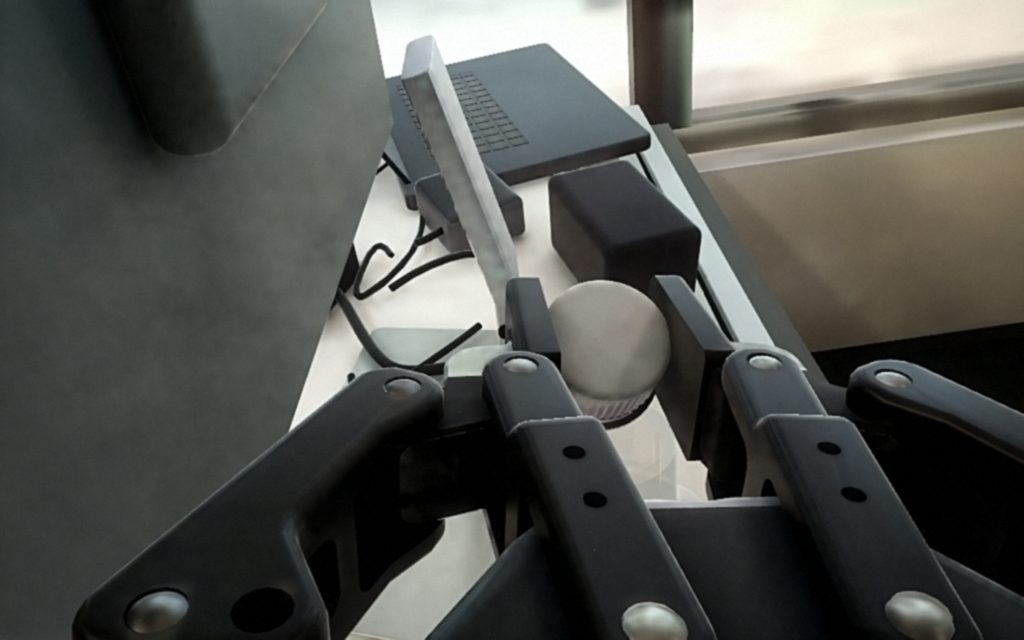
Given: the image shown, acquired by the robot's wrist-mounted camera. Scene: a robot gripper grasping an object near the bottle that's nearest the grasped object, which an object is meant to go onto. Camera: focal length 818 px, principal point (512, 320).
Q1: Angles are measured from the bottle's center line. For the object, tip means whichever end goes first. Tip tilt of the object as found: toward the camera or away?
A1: As found, the tip is tilted 29° away from the camera.
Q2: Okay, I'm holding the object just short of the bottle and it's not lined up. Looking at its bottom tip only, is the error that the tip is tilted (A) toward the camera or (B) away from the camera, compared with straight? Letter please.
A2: B
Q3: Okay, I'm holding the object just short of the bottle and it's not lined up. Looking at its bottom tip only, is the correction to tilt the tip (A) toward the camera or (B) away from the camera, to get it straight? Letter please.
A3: A
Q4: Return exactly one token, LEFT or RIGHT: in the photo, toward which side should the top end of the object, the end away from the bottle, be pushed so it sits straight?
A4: LEFT
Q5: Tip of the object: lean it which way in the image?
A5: Right
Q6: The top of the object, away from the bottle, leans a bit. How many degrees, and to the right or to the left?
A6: 12° to the right
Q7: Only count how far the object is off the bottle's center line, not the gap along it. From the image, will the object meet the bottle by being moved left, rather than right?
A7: No
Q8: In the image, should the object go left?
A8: No
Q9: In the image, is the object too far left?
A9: Yes
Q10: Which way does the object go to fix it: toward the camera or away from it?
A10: Toward the camera, 3.5 mm.
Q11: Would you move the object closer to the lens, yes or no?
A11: Yes
